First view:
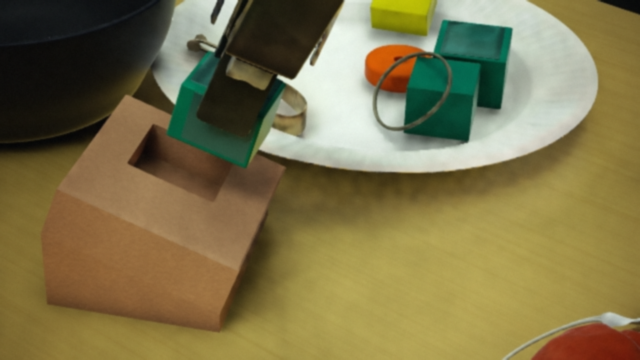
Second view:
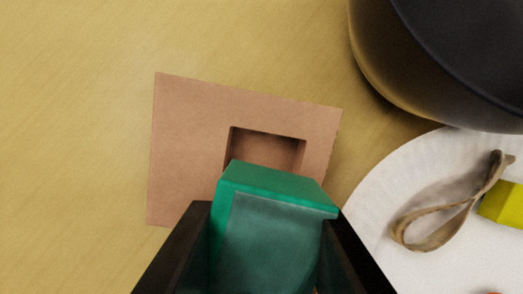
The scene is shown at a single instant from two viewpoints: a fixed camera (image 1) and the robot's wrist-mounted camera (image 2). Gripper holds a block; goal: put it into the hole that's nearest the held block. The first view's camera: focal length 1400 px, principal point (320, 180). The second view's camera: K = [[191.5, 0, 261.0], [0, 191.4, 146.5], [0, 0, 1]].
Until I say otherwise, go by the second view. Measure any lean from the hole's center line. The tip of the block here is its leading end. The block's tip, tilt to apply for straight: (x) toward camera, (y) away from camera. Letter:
x
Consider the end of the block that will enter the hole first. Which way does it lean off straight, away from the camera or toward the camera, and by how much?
Away from the camera, 4°
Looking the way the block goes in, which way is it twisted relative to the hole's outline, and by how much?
Clockwise, 3°
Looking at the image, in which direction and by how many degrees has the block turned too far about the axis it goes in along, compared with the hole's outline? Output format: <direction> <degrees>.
clockwise 3
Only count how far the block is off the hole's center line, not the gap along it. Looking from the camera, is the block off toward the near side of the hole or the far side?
Far side
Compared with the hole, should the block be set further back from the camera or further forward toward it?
Further forward
